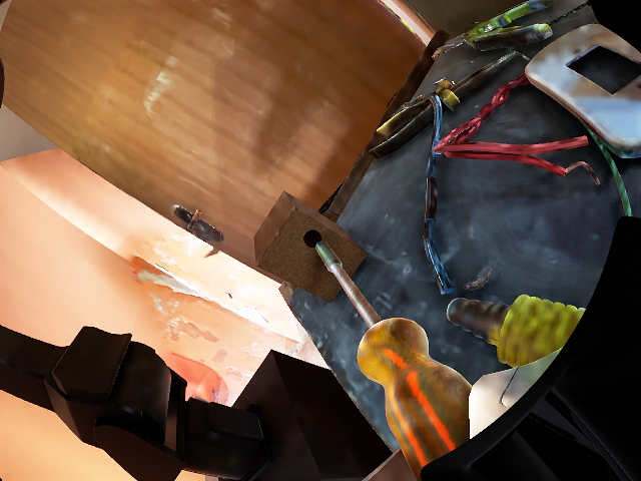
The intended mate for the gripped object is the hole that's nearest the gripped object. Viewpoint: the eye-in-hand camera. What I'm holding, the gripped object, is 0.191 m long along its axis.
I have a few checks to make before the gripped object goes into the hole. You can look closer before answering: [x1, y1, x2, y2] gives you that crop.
[260, 200, 370, 310]
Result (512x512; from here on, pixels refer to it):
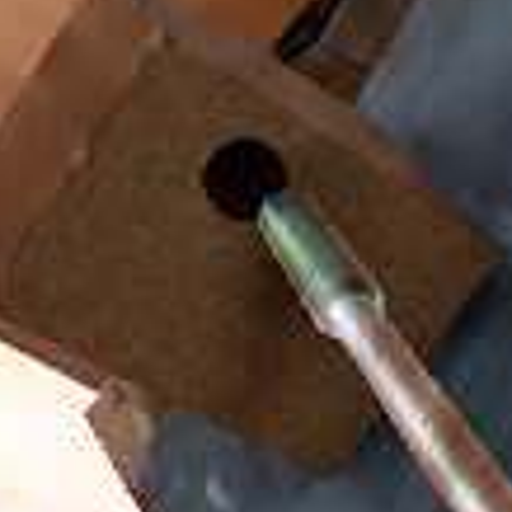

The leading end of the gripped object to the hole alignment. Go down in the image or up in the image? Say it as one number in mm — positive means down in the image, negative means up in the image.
-6

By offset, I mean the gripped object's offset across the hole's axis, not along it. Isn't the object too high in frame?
No

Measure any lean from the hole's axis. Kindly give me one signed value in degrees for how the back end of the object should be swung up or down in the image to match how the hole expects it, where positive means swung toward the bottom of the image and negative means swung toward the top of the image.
+2°

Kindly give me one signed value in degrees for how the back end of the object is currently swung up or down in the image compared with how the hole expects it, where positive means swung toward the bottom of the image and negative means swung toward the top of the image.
-2°
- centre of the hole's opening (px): (246, 180)
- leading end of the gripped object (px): (288, 217)
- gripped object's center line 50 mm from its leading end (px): (396, 380)
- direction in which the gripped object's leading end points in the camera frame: [-0.23, -0.33, 0.92]
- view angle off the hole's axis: 25 degrees
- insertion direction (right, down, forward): [-0.25, -0.36, 0.90]
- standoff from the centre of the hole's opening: 1 mm
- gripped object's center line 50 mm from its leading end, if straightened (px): (406, 395)
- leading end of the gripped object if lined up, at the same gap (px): (247, 182)
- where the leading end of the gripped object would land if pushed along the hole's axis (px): (287, 215)
